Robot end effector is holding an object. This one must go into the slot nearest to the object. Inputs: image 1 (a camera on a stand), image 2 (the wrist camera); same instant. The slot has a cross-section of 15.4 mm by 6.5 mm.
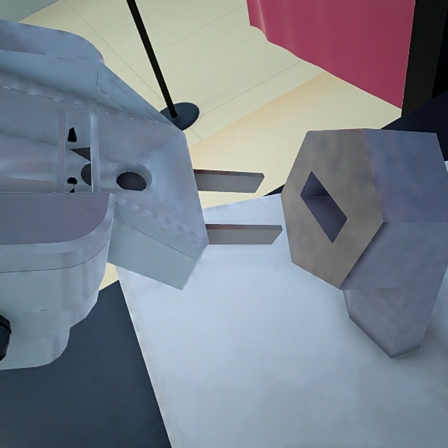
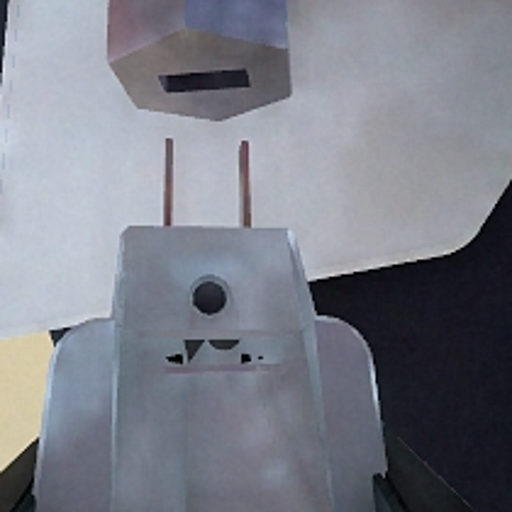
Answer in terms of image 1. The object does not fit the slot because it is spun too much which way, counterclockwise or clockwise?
clockwise

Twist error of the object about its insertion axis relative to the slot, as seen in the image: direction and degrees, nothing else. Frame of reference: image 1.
clockwise 13°

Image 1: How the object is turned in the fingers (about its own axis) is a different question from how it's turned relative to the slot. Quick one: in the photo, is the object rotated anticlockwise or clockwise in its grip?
It's rotated clockwise in its grip.
